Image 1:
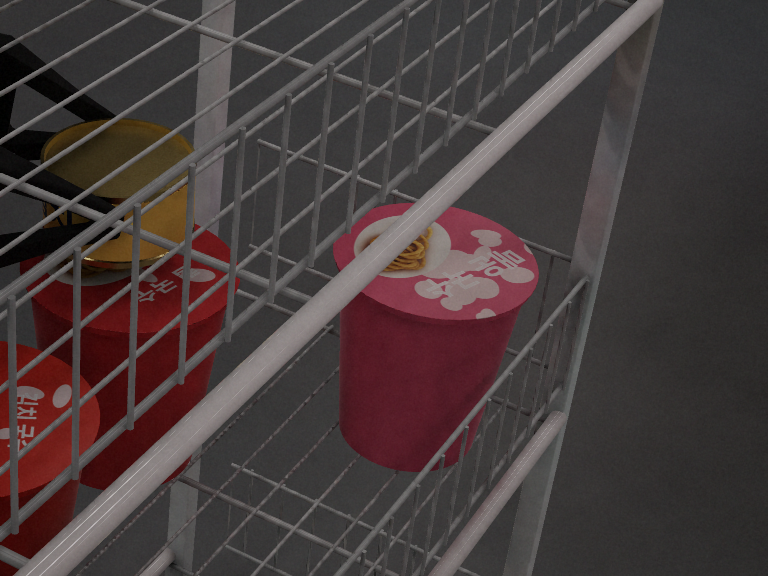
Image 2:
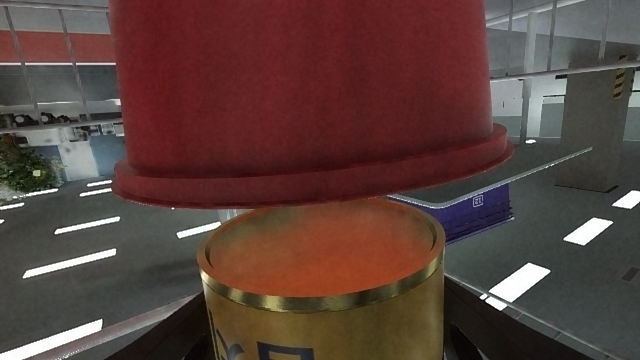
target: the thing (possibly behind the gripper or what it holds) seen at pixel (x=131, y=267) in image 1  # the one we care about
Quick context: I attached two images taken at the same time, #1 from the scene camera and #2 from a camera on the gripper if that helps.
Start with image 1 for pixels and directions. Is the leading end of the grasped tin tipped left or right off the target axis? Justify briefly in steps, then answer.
Leading end at (119, 225)
30 mm back along its center line: (119, 174)
If it were straight, that would be at (120, 173)
The difference has a component of 1.7 px left
At about 2.09 px/mm, that's 1.7 / 2.09 = 0.8 mm
Its tail end leans asin(0.8 / 30) = 2° that way, so its leading end points right
Answer: right
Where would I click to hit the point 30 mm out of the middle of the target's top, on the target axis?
(133, 216)
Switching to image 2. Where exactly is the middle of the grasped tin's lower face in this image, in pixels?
(320, 227)
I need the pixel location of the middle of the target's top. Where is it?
(312, 150)
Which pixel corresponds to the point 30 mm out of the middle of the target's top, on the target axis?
(320, 235)
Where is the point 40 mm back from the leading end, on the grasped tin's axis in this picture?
(328, 335)
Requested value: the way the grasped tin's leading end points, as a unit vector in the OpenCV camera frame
[-0.08, -0.97, -0.21]
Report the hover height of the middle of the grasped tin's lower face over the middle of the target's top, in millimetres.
24.1 mm
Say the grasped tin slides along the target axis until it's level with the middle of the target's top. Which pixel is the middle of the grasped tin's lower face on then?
(313, 153)
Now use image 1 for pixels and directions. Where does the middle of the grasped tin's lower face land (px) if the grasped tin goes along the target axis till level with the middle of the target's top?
(117, 265)
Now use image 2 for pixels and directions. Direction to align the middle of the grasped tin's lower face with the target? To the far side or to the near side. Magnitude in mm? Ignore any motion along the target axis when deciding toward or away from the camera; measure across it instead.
far side, 6.9 mm
